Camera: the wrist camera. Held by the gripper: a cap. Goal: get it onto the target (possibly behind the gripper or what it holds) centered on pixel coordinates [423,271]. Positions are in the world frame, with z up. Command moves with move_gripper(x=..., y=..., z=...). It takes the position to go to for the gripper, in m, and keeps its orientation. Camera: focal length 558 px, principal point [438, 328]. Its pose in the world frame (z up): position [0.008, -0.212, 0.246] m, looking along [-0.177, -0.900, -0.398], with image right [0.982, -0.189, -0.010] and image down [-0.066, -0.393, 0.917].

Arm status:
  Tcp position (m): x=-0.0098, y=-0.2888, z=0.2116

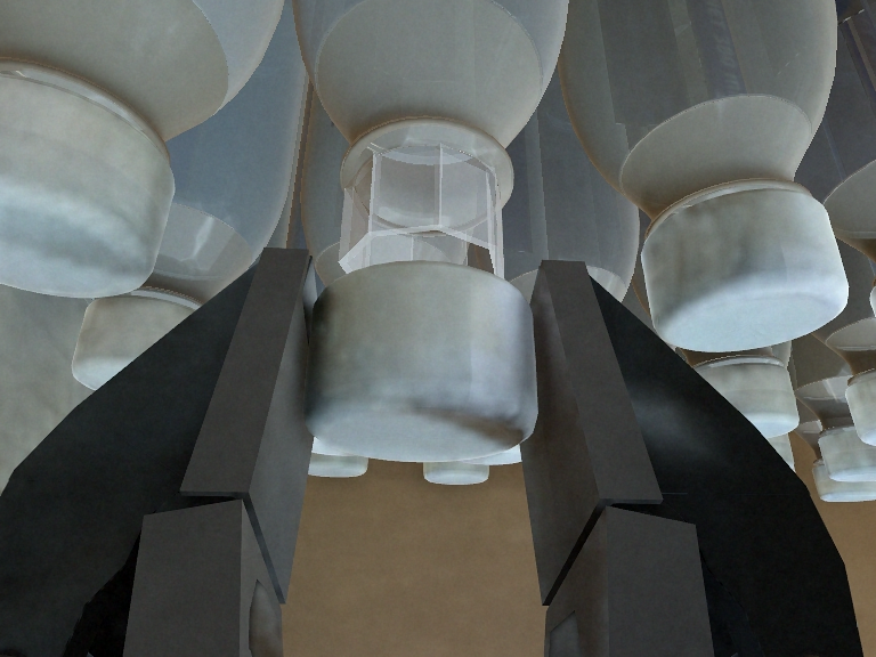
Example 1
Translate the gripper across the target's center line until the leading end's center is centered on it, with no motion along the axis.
move_gripper(x=-0.0105, y=-0.2915, z=0.2116)
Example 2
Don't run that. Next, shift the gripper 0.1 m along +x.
move_gripper(x=0.0902, y=-0.2888, z=0.2116)
